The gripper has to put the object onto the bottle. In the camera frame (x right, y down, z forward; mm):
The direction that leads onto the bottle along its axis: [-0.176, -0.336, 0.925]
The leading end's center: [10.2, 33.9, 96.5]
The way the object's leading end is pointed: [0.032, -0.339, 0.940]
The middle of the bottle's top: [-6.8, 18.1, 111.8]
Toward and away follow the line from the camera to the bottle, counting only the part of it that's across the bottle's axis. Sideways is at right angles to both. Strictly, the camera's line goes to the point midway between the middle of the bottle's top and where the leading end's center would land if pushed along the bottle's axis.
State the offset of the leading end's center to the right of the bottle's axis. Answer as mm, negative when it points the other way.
10
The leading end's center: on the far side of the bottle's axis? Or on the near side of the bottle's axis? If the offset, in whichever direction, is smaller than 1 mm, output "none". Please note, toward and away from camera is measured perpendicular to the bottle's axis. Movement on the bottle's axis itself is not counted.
far side
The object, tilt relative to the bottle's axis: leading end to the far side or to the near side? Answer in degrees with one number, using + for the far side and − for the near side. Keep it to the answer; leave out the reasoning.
4
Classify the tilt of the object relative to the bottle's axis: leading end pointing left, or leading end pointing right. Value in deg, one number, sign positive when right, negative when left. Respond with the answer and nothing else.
11
